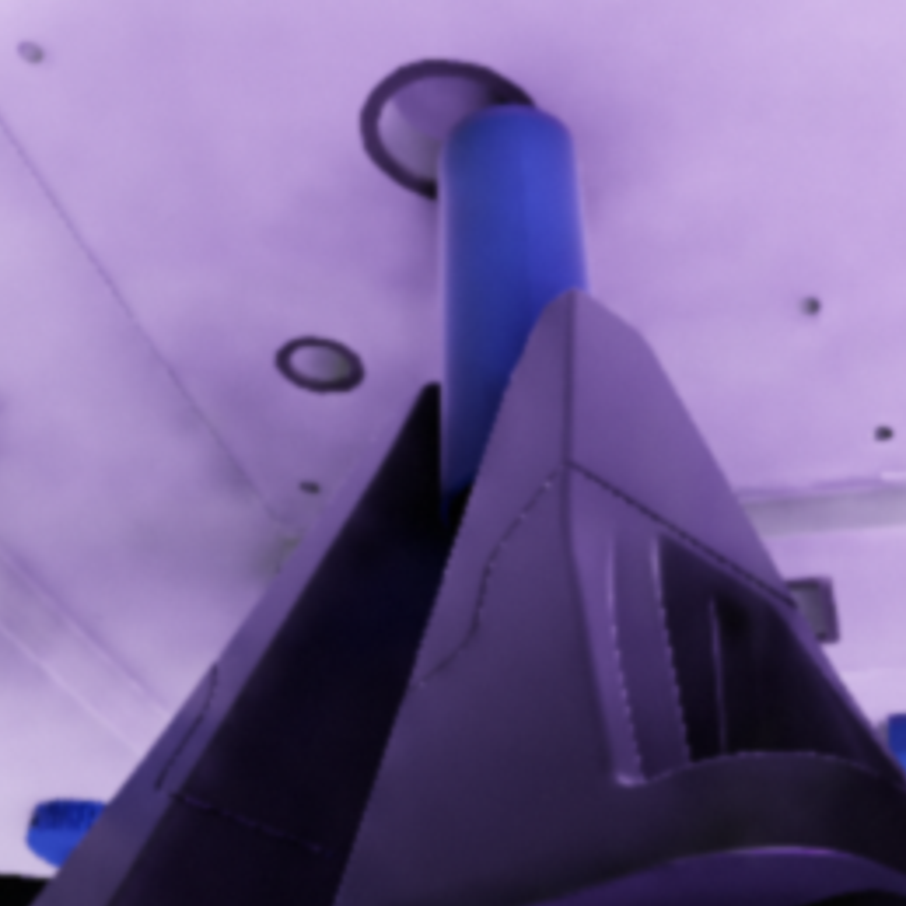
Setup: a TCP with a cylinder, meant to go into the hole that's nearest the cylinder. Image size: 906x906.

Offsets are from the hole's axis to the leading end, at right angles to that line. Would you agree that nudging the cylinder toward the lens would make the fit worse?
Yes

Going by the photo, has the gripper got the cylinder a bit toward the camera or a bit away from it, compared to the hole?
A bit toward the camera, 1.1 mm.

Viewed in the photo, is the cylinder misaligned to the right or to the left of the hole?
Right

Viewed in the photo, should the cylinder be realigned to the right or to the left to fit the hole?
Left

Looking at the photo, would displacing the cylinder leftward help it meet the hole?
Yes

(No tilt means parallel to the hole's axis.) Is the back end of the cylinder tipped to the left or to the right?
right

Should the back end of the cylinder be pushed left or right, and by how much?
Left, 7°
